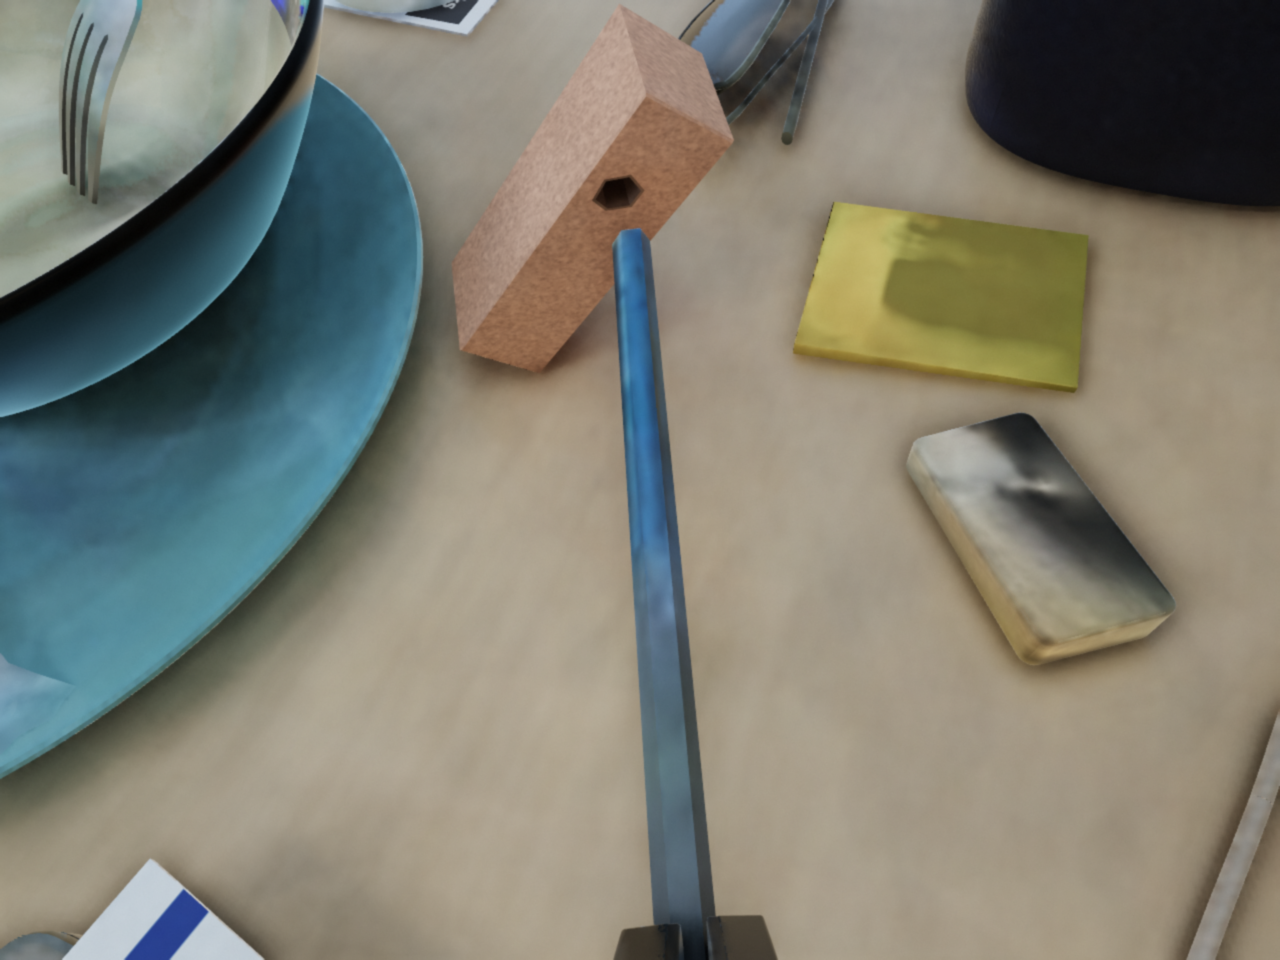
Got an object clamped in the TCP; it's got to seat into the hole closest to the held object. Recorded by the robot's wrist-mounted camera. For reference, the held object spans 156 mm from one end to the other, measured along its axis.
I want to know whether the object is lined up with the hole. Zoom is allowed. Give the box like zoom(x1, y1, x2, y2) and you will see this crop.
zoom(510, 170, 750, 410)
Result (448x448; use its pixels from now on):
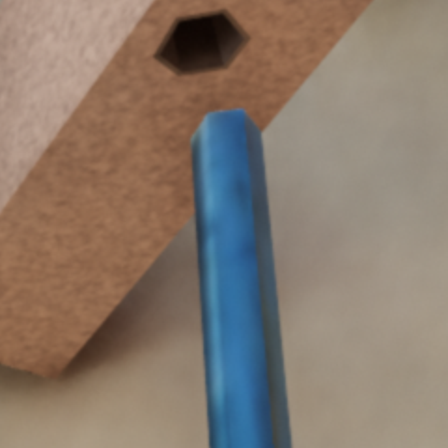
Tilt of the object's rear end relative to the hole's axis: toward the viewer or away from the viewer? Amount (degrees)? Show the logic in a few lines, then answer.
If it were straight, the object would be seen about 44° from end-on
It's seen about 41° from end-on
Its rear end leans 44 - 41 = 3° toward the viewer, so its leading end points away from the viewer
=> toward, 3°
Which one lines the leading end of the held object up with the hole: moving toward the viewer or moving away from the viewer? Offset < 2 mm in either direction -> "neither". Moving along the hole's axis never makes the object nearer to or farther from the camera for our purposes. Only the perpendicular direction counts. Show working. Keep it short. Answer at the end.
Leading end at [225, 129], hole at [202, 43]
Gap along the axis ≈ 14.9 mm
Pushed straight in, it lands at [202, 37]
Its miss has a component of 5.5 px toward the viewer
Scale that way ≈ 7.04 px/mm
Offset = 5.5 / 7.04 = 0.8 mm
=> neither
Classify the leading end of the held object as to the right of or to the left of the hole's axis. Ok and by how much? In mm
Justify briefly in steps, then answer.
Leading end at [225, 129], hole at [202, 43]
Gap along the axis ≈ 14.9 mm
Pushed straight in, it lands at [202, 37]
Its miss has a component of 1.9 px to the right
Scale that way ≈ 8.86 px/mm
Offset = 1.9 / 8.86 = 0.2 mm
=> right, 0.2 mm
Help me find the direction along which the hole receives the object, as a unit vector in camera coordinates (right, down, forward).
[-0.18, -0.83, 0.52]
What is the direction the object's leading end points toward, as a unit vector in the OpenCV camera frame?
[-0.06, -0.83, 0.56]
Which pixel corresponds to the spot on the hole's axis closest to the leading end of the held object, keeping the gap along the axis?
[225, 134]
